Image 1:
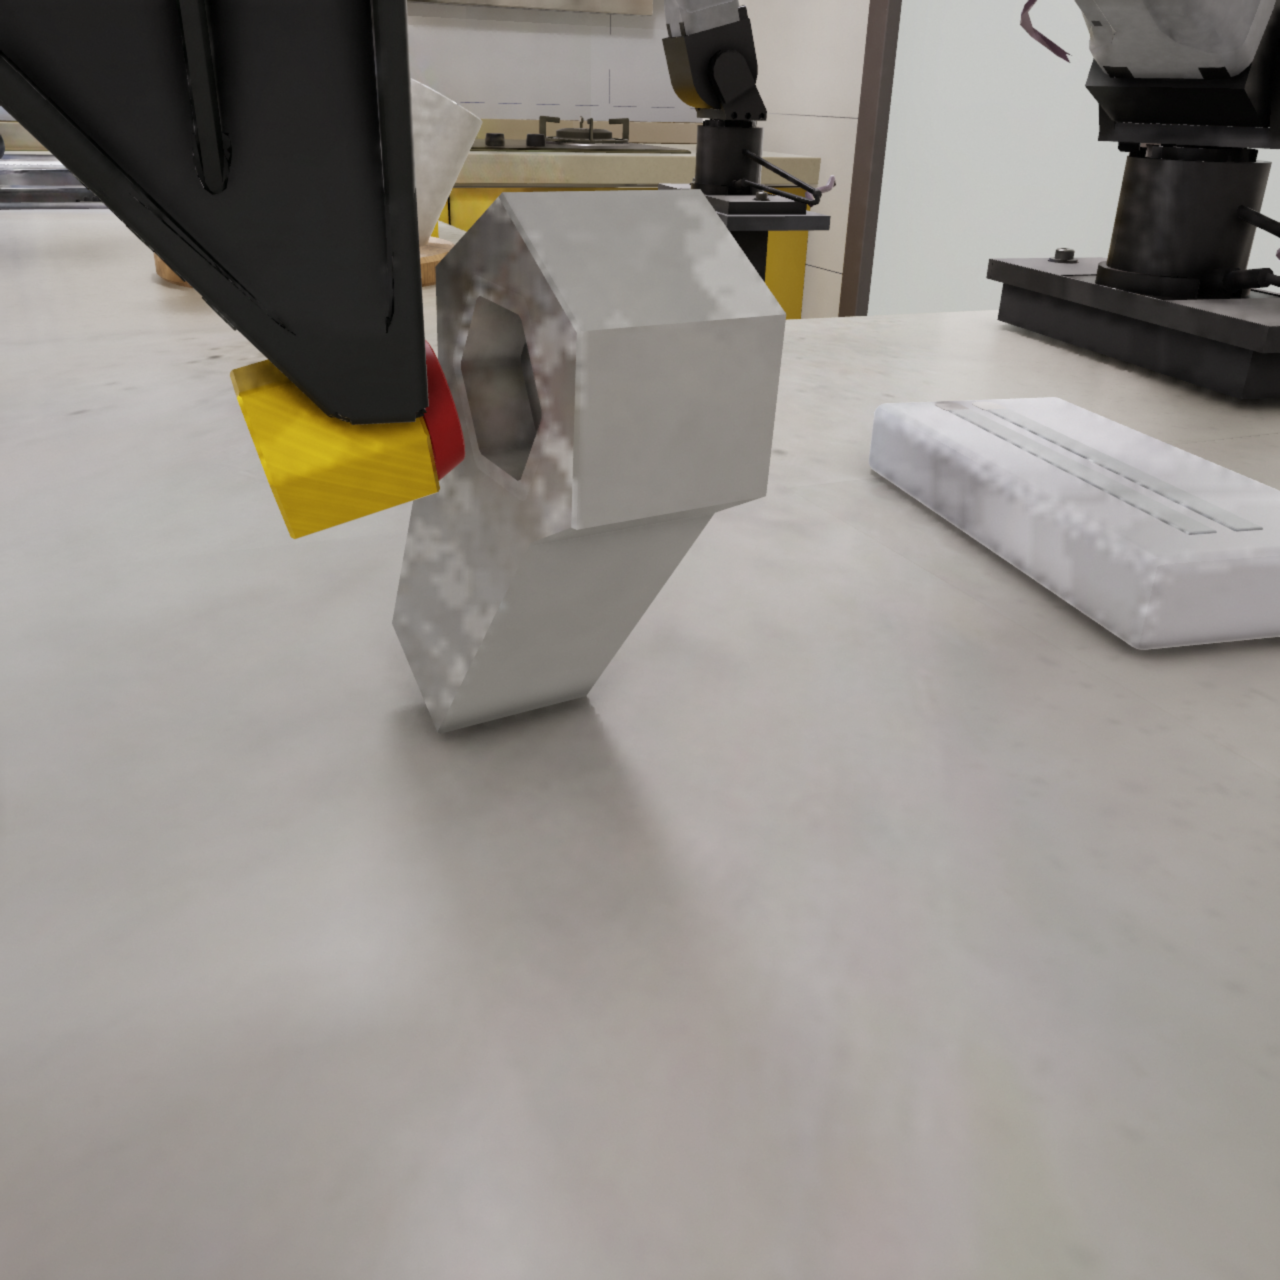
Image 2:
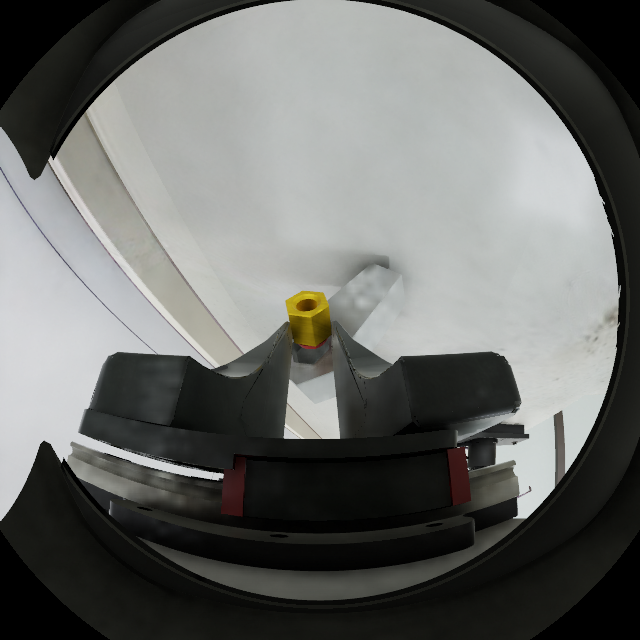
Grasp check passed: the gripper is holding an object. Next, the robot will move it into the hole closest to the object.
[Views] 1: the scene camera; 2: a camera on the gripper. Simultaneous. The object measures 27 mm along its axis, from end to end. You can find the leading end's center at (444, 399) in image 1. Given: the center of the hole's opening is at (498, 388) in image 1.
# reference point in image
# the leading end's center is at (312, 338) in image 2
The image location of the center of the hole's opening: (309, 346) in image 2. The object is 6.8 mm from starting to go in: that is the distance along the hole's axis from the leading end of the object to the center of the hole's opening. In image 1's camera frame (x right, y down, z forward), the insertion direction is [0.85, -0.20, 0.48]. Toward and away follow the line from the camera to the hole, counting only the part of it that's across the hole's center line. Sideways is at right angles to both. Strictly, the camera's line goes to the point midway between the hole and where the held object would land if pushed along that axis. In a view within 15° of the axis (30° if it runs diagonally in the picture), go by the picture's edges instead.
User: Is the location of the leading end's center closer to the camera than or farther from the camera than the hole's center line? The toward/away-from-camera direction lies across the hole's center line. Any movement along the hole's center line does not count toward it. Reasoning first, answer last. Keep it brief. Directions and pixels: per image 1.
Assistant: Image 1: leading end at (444, 399), hole at (498, 388)
Image 2: leading end at (312, 338), hole at (309, 346)
Let g be the gap along the axis, d the offset away from image 1's camera, and s the offset downward in image 1
s ≈ 0.6 mm
In image 1 it looks 8.0 mm out along the axis: 0.91 g + 0.41 d = 8.0
In image 2 it looks 4.2 mm across the axis (right is positive): 0.88 d + 0.48 s = 4.2
Solving: g = 6.8 mm, d = 4.4 mm
=> Farther
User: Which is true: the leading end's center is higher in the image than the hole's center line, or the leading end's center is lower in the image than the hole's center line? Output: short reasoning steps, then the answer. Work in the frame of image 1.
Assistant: Leading end at (444, 399), hole at (498, 388)
Gap along the axis ≈ 6.8 mm
Pushed straight in, it lands at (487, 394)
Its miss has a component of 4.5 px down in the image
Scale that way ≈ 7.02 px/mm
Offset = 4.5 / 7.02 = 0.6 mm
=> Lower
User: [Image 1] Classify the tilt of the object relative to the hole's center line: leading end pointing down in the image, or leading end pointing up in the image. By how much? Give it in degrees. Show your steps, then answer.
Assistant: Leading end at (444, 399)
20 mm back along its center line: (309, 441)
If it were straight, that would be at (307, 414)
The difference has a component of 27.6 px down in the image
At about 7.38 px/mm, that's 27.6 / 7.38 = 3.7 mm
Its rear end leans asin(3.7 / 20) = 11° that way, so its leading end points up in the image
=> Up, 11 degrees
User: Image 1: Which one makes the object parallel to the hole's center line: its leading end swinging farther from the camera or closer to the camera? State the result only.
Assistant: Farther
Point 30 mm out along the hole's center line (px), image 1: (291, 410)
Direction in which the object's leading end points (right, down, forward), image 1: [0.91, -0.34, 0.23]
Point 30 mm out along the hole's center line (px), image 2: (289, 317)
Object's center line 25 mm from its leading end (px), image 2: (306, 305)
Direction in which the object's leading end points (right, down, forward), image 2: [0.09, 0.76, 0.64]
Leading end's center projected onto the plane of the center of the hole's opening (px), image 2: (315, 344)
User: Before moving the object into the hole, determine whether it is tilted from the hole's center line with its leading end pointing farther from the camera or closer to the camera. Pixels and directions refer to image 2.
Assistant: Closer
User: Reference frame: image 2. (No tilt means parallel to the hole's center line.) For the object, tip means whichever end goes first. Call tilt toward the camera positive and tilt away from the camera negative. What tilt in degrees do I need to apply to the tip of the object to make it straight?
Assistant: -3°
